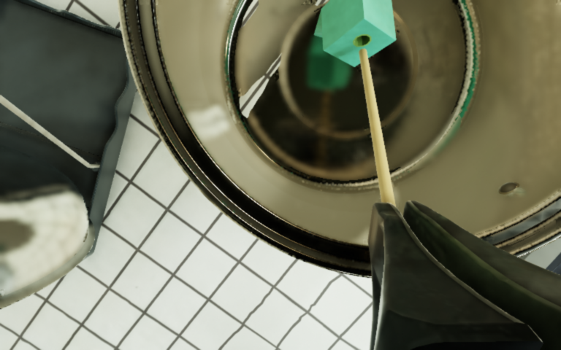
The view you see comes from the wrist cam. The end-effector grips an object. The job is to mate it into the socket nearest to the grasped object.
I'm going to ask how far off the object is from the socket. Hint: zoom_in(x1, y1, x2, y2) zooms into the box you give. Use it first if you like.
zoom_in(310, 20, 410, 120)
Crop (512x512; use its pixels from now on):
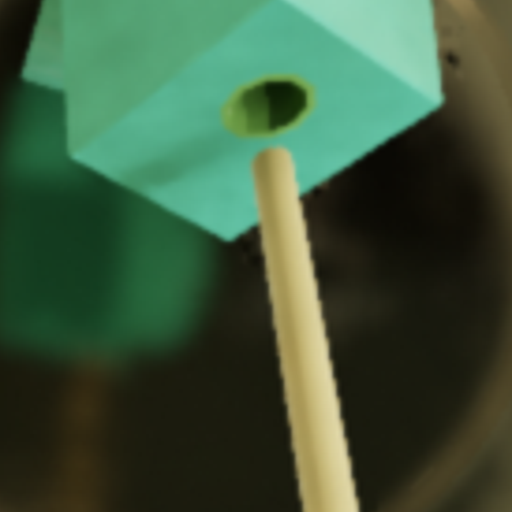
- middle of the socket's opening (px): (268, 107)
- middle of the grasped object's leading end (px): (271, 162)
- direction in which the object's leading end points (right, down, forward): [0.00, -0.90, 0.43]
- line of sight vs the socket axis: 52 degrees
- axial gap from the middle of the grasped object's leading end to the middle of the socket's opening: 7.3 mm
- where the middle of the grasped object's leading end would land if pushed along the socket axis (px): (266, 106)
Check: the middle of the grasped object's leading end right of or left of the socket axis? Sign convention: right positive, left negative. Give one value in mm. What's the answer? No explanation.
-0.2
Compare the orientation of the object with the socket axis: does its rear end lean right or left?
right
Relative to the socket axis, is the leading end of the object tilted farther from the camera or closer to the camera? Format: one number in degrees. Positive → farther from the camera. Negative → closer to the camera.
10
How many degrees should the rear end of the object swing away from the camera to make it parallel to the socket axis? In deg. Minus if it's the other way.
10
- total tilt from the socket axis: 10 degrees
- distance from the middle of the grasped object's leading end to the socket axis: 0.3 mm
